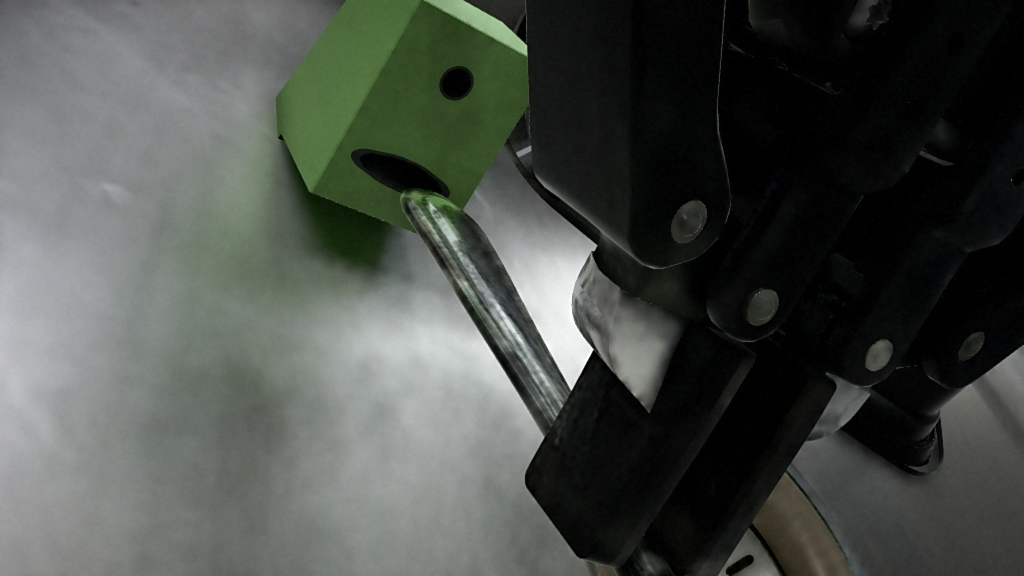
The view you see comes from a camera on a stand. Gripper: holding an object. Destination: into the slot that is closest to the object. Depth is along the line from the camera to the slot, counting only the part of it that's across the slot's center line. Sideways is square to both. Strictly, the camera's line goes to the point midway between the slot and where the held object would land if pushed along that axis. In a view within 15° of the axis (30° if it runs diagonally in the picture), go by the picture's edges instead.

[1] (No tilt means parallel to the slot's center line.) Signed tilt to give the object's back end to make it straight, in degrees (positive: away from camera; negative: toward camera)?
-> -2°
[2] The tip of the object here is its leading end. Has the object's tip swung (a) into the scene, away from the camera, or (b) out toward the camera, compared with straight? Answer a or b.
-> b
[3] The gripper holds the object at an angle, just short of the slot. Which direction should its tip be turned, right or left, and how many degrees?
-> Left, 2 degrees
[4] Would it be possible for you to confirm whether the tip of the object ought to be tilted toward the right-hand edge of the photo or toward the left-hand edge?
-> It ought to be tilted toward the left-hand edge.
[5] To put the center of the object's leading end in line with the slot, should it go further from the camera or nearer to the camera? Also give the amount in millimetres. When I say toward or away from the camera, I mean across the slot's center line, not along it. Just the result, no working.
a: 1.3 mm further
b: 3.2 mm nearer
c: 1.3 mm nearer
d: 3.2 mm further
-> a
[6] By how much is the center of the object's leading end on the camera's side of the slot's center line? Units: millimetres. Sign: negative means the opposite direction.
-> 1.3
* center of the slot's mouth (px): (401, 175)
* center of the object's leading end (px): (430, 195)
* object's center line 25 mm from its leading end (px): (466, 257)
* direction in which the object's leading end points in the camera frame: [-0.35, -0.57, 0.74]
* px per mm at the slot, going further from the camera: 3.6
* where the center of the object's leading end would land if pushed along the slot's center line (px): (409, 164)
